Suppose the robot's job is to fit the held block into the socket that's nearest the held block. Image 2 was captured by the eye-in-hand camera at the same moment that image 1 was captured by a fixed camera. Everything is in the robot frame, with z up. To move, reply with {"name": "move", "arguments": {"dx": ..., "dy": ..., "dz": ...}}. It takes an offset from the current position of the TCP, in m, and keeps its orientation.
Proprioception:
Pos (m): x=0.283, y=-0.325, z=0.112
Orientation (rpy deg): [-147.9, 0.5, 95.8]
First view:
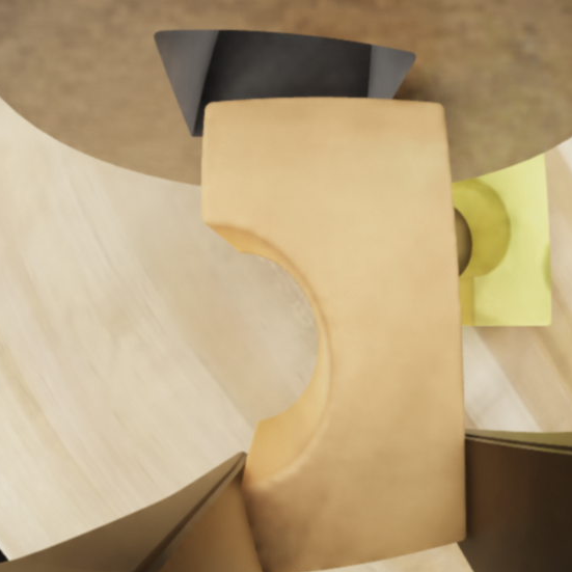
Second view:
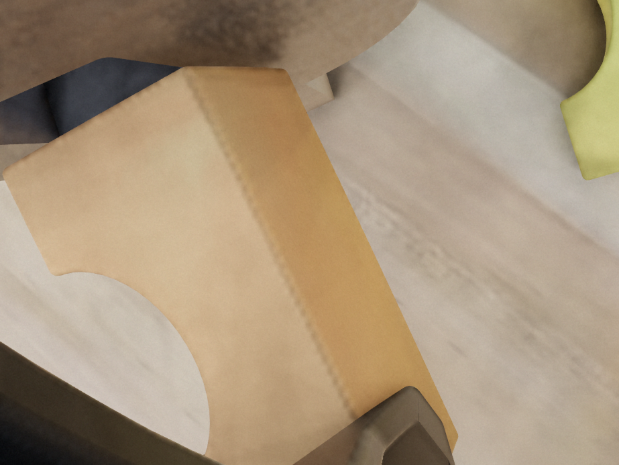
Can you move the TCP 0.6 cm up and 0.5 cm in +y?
{"name": "move", "arguments": {"dx": 0.000, "dy": 0.005, "dz": 0.006}}
